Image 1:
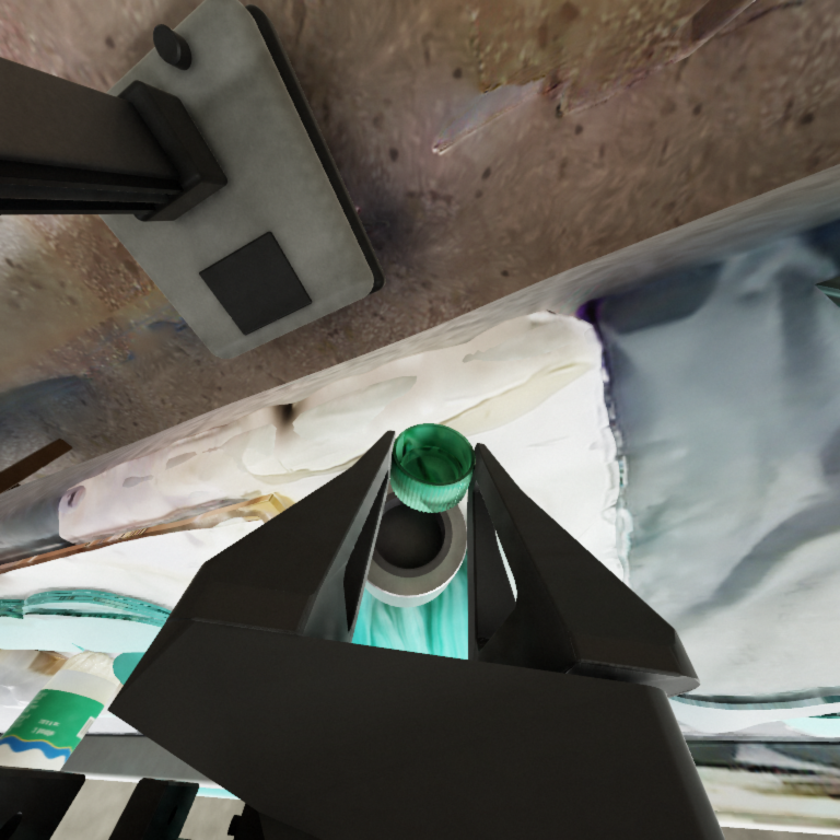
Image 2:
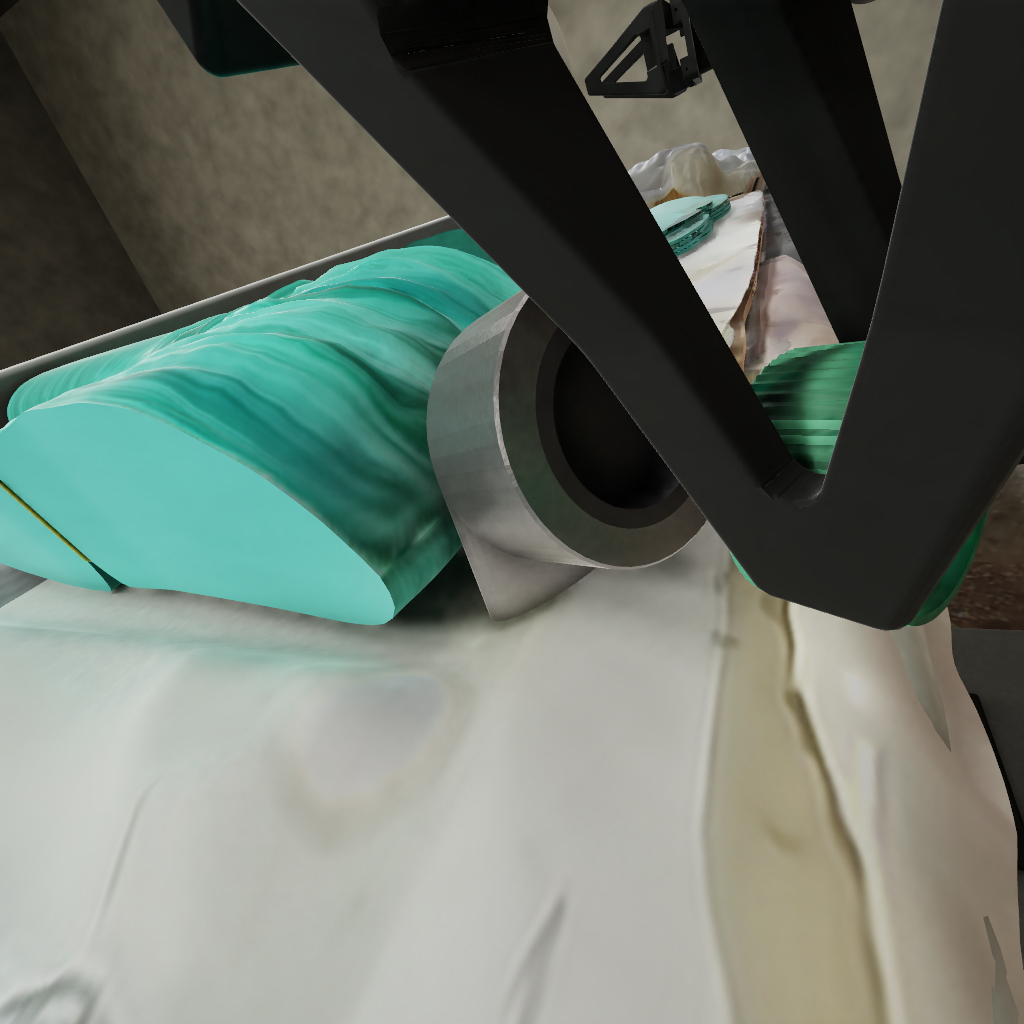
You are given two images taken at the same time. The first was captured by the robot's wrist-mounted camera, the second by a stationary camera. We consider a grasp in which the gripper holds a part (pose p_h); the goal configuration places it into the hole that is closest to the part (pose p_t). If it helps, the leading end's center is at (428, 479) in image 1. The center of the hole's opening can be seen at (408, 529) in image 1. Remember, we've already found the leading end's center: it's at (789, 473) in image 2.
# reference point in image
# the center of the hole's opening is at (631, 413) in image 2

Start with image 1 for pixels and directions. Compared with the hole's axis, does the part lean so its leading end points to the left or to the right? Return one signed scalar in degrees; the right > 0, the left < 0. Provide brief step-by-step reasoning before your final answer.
Leading end at (428, 479)
10 mm back along its center line: (431, 463)
If it were straight, that would be at (431, 466)
The difference has a component of 0.2 px to the right
At about 2.62 px/mm, that's 0.2 / 2.62 = 0.1 mm
Its back end leans asin(0.1 / 10) = 1° that way, so its leading end points to the left
Answer: -1
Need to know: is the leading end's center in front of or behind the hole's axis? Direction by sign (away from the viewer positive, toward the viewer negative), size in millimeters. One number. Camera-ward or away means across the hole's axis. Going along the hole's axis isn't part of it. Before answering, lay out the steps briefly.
Image 1: leading end at (428, 479), hole at (408, 529)
Image 2: leading end at (789, 473), hole at (631, 413)
Let g be the gap along the axis, d the offset away from image 1's camera, and s the offset to the right in image 1
s ≈ 4.6 mm
In image 1 it looks 20.0 mm out along the axis: 0.33 g + 0.94 d - 0.04 s = 20.0
In image 2 it looks 18.1 mm out along the axis: 0.69 g + 0.15 d - 0.7 s = 18.1
Solving: g = 28.4 mm, d = 11.5 mm
Answer: 11.5
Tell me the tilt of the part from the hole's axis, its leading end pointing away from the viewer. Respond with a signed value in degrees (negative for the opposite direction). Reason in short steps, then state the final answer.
If it were straight, the part would be seen about 29° from end-on
It's seen about 38° from end-on
Its back end leans 38 - 29 = 9° away from the viewer, so its leading end points toward the viewer
Answer: -9
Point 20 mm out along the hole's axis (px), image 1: (411, 512)
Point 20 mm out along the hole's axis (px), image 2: (729, 391)
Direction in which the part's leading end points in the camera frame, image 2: [-0.56, -0.13, 0.82]
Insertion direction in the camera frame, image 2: [-0.51, 0.01, 0.86]
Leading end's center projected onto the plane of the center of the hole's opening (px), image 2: (636, 484)
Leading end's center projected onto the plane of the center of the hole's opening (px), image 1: (422, 507)
